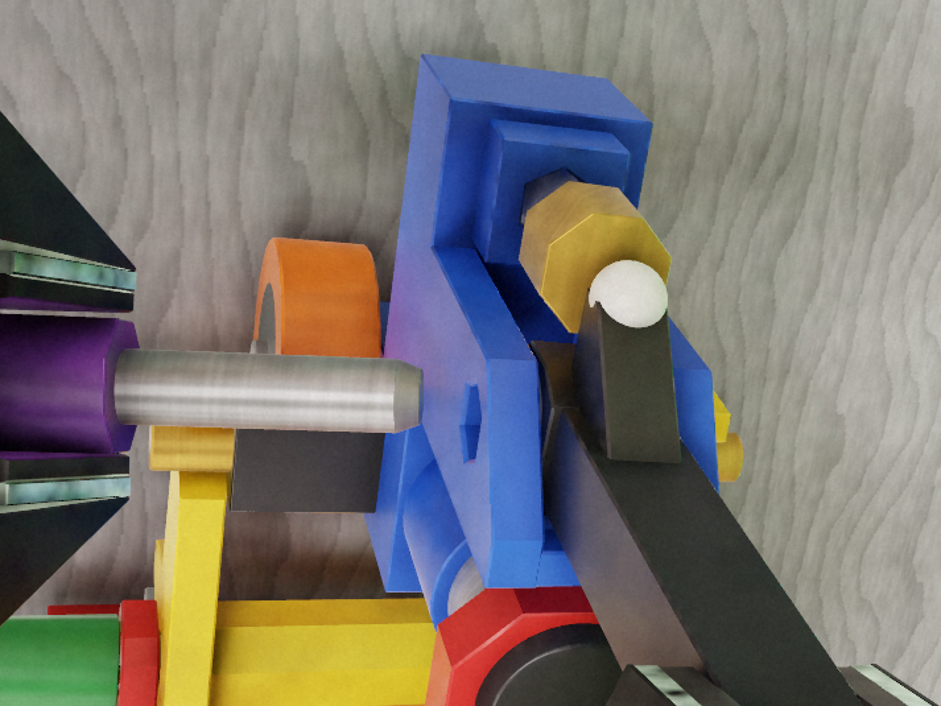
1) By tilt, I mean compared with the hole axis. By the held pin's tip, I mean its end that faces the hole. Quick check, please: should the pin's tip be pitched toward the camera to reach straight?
No
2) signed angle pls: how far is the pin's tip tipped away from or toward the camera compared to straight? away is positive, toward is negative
-16°
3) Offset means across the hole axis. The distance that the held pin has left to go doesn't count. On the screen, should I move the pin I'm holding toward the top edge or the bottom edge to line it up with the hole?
bottom
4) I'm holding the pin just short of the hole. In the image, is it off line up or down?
up
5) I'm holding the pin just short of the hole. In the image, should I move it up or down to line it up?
down
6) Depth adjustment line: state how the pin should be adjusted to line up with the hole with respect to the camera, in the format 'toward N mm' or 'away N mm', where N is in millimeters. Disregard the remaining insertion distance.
away 2.5 mm
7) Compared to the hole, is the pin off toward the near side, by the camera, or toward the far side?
Toward the near side, 2.5 mm.
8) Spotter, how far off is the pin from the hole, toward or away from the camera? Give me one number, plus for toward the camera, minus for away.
+2.5 mm
